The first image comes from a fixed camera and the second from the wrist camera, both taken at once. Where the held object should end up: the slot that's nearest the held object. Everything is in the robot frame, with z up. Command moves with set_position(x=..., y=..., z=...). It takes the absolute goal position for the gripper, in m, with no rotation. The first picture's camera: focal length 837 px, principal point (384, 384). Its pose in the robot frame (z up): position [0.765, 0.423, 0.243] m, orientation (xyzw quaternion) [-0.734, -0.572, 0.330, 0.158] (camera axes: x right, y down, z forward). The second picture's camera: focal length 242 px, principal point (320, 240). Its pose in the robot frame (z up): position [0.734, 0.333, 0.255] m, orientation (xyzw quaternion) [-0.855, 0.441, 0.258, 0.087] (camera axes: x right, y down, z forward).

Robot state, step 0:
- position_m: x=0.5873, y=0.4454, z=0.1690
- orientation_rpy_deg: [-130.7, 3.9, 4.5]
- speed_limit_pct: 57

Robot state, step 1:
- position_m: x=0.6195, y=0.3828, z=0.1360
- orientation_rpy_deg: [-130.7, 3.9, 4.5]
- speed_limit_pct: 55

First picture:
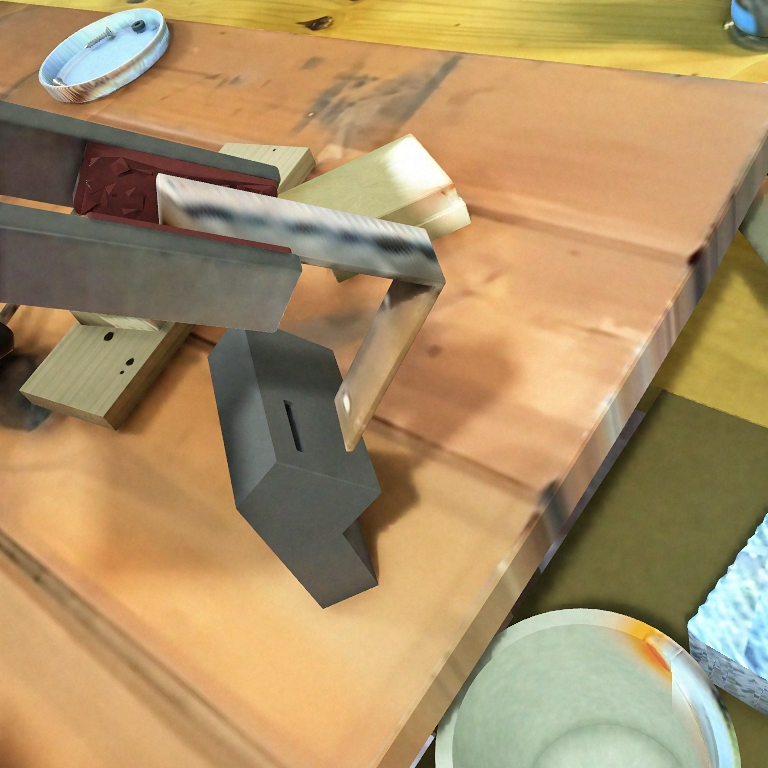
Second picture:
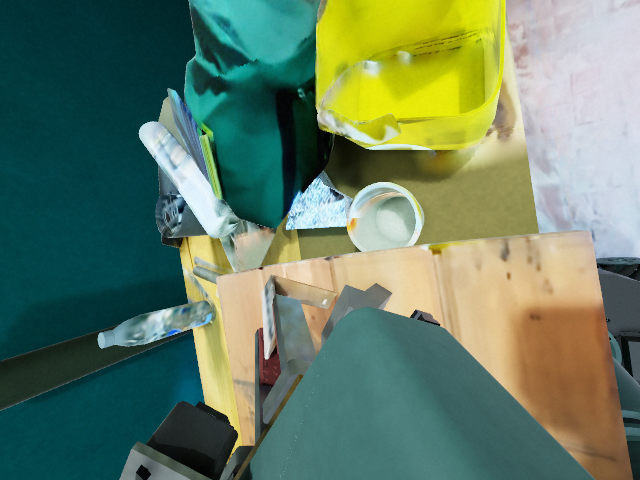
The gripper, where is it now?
x=0.6195, y=0.3828, z=0.1360
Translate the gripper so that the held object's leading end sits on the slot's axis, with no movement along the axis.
set_position(x=0.6149, y=0.3773, z=0.1432)
